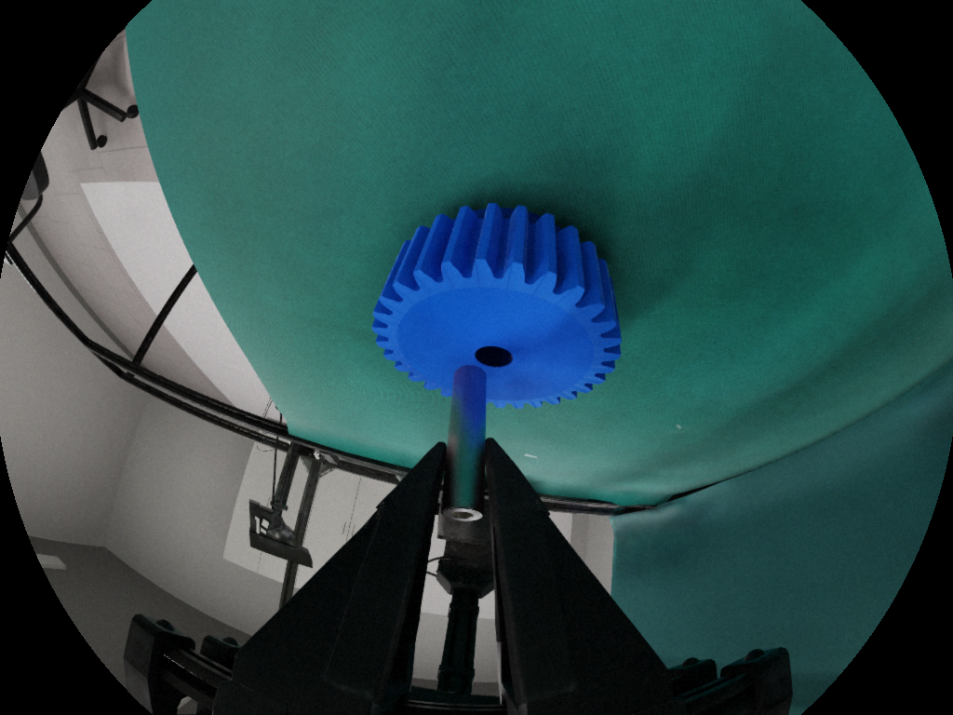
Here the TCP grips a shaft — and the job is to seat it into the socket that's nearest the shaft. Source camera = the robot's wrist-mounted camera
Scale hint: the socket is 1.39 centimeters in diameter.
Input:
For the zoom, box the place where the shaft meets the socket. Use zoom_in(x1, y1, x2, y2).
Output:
zoom_in(350, 320, 560, 530)
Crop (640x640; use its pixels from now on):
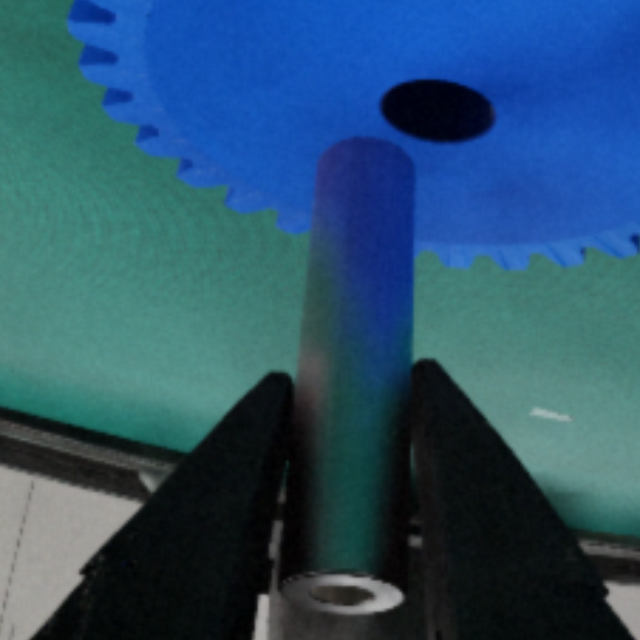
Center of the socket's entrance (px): [437, 113]
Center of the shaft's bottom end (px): [365, 169]
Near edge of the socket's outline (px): [443, 83]
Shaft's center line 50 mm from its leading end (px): [344, 562]
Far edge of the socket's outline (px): [432, 141]
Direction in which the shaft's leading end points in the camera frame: [0.03, -0.70, 0.72]
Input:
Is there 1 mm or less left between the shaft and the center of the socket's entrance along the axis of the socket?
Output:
No
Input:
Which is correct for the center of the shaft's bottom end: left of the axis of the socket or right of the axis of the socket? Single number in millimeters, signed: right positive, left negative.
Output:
-7.8
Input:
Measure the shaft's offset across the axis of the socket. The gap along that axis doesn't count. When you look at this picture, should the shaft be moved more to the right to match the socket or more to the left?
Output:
right
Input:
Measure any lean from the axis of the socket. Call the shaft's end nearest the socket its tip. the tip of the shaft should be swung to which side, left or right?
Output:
right
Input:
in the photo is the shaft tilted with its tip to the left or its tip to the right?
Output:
left
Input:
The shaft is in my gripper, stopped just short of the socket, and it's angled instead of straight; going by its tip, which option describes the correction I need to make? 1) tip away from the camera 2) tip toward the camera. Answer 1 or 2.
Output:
2
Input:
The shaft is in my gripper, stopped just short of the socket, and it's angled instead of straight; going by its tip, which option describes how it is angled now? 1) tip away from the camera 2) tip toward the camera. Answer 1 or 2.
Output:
1
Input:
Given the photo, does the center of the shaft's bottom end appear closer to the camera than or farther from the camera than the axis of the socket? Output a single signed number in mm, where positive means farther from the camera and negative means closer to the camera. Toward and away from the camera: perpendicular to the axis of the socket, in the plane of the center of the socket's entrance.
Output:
-0.1
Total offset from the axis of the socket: 7.8 mm
